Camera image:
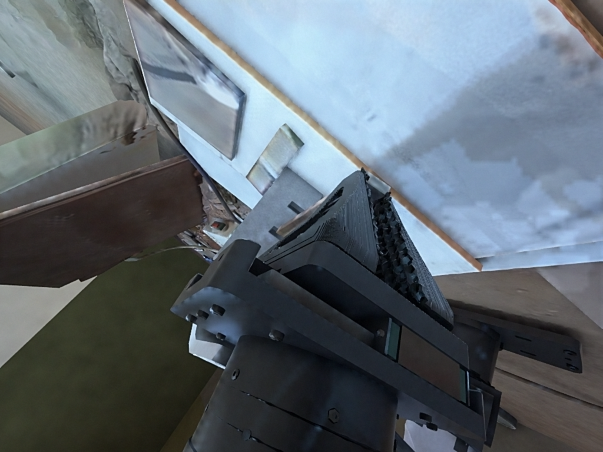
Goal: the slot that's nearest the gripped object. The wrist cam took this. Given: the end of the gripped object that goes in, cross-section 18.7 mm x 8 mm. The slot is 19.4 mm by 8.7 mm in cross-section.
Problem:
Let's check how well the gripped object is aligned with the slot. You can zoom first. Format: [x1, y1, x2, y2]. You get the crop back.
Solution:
[220, 180, 320, 280]
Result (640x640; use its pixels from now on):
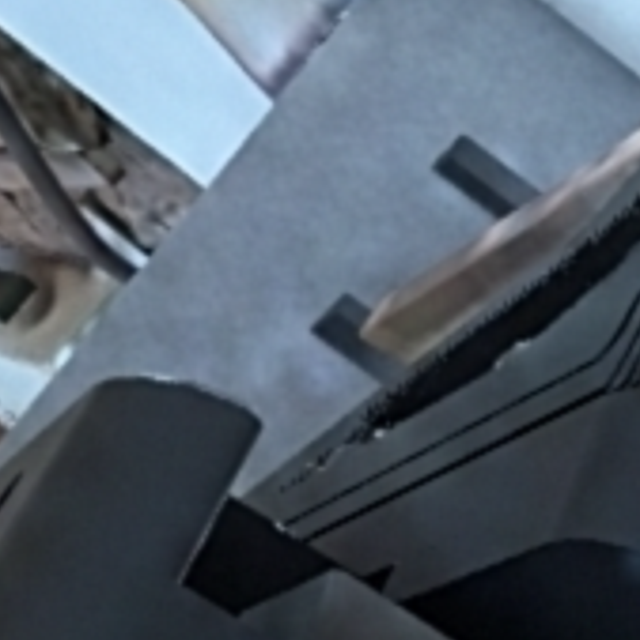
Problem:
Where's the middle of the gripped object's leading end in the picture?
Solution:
(422, 350)
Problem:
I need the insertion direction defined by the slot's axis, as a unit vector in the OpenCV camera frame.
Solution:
[-0.33, 0.25, 0.91]
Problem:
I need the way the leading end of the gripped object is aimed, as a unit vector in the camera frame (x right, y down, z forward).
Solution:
[-0.52, 0.30, 0.80]
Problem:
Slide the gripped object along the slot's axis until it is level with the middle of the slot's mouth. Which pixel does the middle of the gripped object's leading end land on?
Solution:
(381, 383)
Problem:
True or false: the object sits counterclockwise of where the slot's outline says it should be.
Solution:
True.
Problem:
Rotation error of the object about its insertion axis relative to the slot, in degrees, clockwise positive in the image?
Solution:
-6
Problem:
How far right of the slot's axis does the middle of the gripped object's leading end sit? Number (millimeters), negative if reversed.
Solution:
1
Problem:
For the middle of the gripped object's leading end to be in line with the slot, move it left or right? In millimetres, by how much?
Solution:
Left, 1 mm
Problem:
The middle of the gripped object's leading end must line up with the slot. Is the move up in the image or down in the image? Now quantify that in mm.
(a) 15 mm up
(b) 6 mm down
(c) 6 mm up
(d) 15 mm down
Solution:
c
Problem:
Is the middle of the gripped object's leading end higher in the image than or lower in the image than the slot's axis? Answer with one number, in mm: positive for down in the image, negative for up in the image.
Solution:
6
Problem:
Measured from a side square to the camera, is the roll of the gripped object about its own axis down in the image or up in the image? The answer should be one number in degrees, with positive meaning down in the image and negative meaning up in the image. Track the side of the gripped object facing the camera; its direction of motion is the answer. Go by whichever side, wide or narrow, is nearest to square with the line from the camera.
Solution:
30
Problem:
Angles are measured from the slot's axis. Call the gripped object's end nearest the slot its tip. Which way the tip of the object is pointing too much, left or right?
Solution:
It points too much to the left.
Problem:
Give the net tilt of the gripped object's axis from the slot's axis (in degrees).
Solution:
13°
